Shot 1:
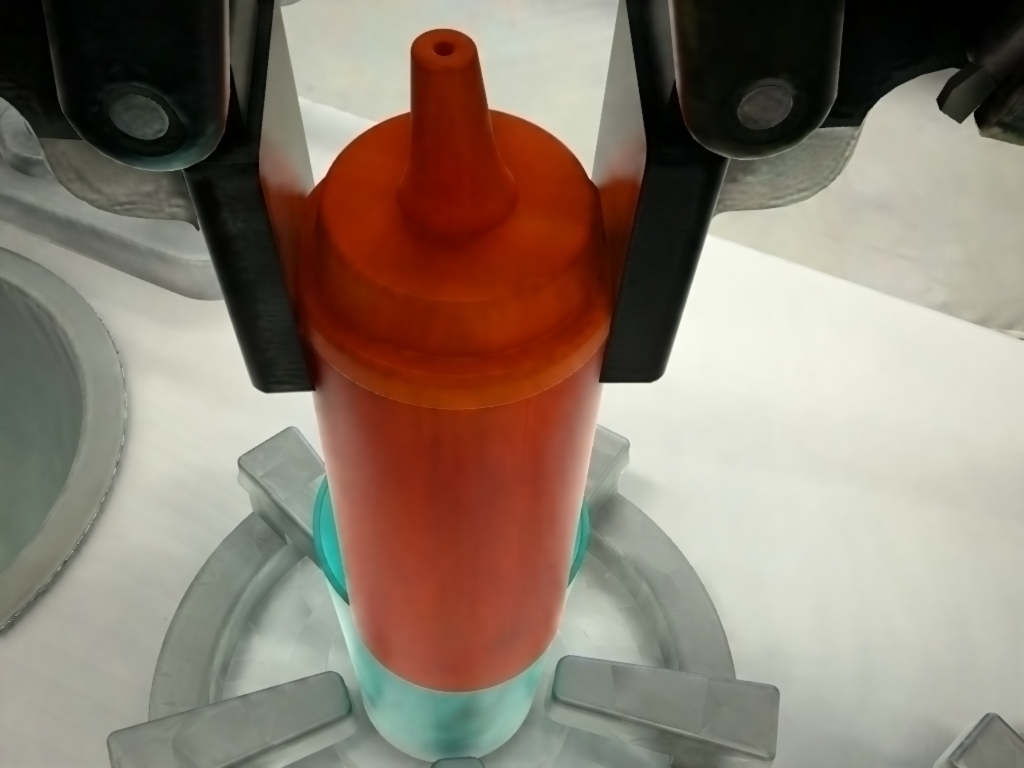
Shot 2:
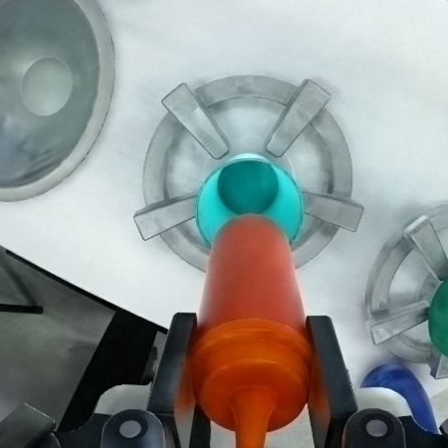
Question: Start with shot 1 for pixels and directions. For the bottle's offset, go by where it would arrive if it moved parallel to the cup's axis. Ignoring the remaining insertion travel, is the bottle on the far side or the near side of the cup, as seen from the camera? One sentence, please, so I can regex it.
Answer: It is on the near side.

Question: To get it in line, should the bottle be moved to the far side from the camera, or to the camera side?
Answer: To the far side from the camera, 16.9 mm.

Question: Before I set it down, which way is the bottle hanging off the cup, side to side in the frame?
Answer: Right
